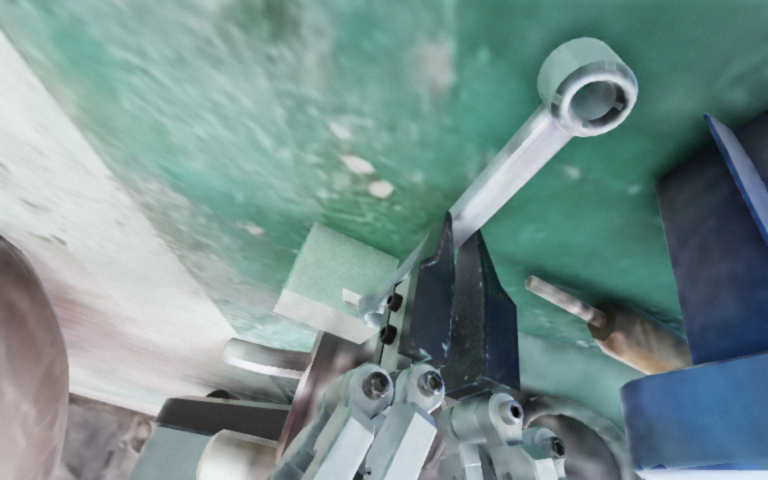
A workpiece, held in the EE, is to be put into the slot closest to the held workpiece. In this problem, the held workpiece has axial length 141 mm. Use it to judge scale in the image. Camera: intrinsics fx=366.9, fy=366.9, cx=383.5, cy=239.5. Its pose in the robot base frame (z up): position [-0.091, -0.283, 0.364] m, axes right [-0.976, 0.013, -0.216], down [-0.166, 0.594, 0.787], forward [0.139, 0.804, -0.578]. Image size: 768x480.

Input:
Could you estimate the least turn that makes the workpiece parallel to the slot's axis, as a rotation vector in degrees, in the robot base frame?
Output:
[-10, 5, 2]
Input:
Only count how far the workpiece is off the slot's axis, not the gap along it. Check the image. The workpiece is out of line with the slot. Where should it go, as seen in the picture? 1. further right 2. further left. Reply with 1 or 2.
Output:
2
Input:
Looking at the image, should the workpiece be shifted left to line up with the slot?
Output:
Yes
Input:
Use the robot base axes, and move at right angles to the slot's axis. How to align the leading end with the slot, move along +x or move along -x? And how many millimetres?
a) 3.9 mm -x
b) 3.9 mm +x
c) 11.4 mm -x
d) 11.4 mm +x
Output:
b
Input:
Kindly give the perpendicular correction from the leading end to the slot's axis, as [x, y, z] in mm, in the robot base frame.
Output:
[3.9, -1.9, -14.2]
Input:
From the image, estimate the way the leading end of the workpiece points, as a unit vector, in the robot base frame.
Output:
[0.44, 0.88, 0.19]
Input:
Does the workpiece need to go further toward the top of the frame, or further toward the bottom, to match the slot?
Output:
Further toward the top
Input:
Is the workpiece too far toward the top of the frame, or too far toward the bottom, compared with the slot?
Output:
Too far toward the bottom
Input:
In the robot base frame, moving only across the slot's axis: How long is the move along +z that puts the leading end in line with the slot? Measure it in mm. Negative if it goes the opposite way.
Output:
-14.2
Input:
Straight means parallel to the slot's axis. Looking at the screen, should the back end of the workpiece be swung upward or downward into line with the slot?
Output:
downward
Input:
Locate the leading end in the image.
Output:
[369, 322]
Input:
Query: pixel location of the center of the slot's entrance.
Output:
[358, 302]
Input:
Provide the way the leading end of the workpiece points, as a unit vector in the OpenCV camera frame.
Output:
[-0.46, 0.60, 0.65]
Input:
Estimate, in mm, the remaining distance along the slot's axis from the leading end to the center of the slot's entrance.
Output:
13.5 mm
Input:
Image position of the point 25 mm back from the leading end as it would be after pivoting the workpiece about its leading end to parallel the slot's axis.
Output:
[390, 305]
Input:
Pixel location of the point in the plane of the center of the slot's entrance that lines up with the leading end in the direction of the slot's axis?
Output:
[359, 329]
